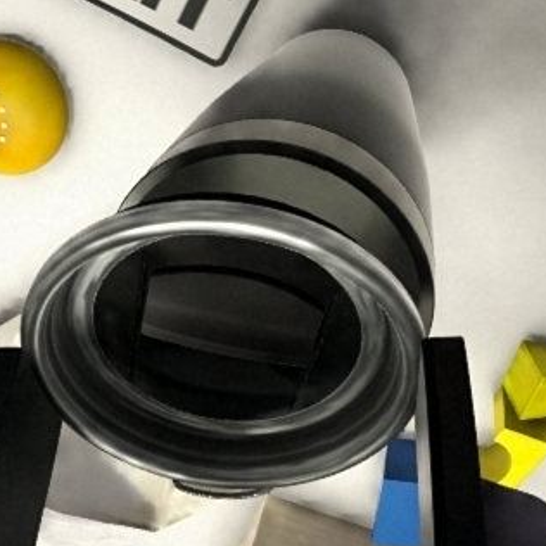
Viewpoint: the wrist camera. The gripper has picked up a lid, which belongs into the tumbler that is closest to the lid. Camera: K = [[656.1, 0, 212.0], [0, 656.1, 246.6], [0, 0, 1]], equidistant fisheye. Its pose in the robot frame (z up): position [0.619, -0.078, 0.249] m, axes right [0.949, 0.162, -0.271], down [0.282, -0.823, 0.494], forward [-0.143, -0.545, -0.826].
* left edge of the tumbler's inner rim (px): (118, 243)
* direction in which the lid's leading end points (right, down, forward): [0.12, -0.62, 0.77]
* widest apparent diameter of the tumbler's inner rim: 310 px
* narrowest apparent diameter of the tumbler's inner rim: 252 px
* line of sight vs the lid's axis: 47°

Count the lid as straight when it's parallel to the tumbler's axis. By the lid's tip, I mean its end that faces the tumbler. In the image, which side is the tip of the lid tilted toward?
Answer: Left

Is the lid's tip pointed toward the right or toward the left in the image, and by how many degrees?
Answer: Toward the left, 10°

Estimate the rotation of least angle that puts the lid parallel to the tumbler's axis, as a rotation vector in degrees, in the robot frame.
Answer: [-7, -10, 0]
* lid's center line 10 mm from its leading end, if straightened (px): (211, 369)
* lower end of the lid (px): (226, 334)

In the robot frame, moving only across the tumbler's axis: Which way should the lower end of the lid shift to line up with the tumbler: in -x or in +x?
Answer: +x
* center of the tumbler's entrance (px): (262, 301)

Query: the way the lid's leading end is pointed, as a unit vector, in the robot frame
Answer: [-0.17, 0.11, -0.98]
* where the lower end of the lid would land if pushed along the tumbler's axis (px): (248, 280)

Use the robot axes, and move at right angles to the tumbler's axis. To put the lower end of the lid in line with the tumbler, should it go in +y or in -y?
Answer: -y
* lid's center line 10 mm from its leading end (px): (219, 376)

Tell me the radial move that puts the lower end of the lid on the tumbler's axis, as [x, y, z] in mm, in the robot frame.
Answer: [3.8, -4.0, 0.0]

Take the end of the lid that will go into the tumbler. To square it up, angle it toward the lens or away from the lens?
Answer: Away from the lens

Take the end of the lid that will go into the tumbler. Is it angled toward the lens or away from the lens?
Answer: Toward the lens

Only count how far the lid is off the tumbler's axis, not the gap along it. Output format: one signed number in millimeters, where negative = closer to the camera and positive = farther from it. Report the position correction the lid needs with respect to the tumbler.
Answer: 3.6
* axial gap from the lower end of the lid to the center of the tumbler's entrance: 18.3 mm
